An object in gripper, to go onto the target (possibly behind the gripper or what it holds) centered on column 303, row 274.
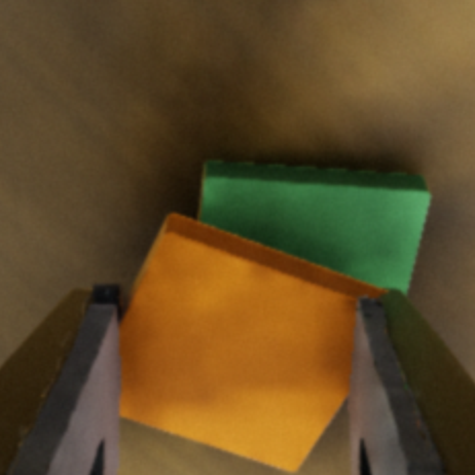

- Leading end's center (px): (236, 336)
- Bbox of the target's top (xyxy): [182, 177, 433, 359]
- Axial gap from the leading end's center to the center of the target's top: 8.1 mm
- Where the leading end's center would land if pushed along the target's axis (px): (234, 280)
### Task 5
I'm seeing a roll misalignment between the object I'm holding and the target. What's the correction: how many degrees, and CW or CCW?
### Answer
17° CCW
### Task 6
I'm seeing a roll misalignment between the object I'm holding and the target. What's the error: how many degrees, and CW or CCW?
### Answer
17° CW
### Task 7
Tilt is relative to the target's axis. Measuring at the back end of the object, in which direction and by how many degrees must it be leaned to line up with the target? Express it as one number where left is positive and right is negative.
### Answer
-5°
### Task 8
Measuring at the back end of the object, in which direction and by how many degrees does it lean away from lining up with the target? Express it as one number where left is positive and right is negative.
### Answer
+5°
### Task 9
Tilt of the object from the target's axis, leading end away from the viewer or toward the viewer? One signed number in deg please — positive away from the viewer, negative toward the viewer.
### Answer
1
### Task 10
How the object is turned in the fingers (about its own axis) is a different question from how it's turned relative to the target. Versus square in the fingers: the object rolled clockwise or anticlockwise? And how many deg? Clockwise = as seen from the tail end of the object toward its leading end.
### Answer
Clockwise, 22 degrees
